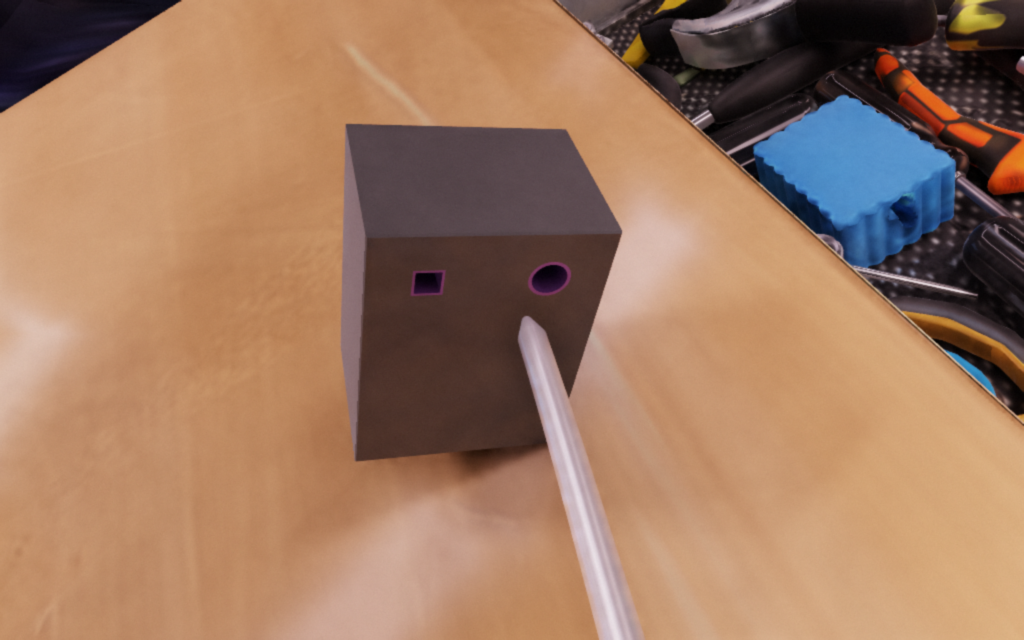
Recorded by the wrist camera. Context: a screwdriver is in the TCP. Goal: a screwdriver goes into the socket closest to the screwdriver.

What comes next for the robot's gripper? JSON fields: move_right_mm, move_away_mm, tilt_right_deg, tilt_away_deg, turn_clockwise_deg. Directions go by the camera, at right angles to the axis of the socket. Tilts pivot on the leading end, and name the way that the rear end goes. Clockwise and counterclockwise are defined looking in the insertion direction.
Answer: {"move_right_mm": 5.9, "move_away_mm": 4.2, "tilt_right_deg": 2, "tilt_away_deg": 8, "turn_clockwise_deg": 0}
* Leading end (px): [526, 320]
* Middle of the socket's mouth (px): [549, 279]
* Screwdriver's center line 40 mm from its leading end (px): [591, 529]
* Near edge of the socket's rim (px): [545, 266]
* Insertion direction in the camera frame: [-0.24, -0.68, 0.69]
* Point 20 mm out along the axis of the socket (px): [585, 365]
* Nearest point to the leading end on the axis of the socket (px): [568, 323]
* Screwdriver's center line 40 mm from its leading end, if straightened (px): [611, 549]
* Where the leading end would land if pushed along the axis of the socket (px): [510, 275]
